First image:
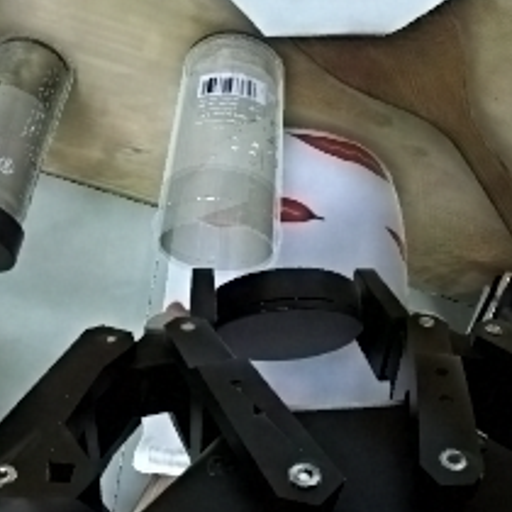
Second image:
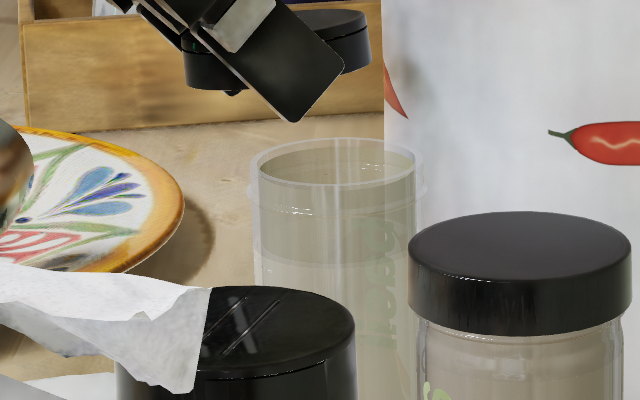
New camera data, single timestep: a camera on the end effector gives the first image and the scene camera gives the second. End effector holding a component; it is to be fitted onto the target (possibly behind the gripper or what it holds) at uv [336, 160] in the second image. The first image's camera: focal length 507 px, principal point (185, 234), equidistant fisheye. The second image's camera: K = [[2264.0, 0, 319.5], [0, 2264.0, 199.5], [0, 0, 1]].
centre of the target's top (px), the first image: (215, 251)
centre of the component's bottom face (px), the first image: (283, 302)
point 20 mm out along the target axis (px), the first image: (209, 303)
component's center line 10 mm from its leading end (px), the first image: (285, 330)
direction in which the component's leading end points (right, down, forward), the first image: [0.01, -0.85, 0.52]
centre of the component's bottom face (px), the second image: (279, 71)
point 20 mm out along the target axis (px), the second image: (333, 87)
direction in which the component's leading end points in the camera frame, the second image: [0.12, 0.97, 0.21]
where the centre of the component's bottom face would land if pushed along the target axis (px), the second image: (281, 141)
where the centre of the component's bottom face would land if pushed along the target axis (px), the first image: (285, 249)
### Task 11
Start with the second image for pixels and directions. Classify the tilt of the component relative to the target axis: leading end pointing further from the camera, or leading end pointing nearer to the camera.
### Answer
nearer
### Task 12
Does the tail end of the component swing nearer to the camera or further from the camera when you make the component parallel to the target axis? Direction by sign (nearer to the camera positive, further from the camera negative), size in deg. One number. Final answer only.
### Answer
5
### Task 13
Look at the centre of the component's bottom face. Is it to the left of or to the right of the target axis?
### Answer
left
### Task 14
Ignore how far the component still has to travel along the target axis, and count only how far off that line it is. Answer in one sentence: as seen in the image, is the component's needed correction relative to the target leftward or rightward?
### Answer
Its needed correction is rightward.
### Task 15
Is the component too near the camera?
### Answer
No
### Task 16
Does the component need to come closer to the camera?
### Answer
Yes.
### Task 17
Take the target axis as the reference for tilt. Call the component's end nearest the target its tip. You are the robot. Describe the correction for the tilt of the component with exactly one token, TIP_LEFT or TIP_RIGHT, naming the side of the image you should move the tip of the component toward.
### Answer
TIP_LEFT
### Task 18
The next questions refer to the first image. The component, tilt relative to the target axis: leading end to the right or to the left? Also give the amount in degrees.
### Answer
left, 7 degrees
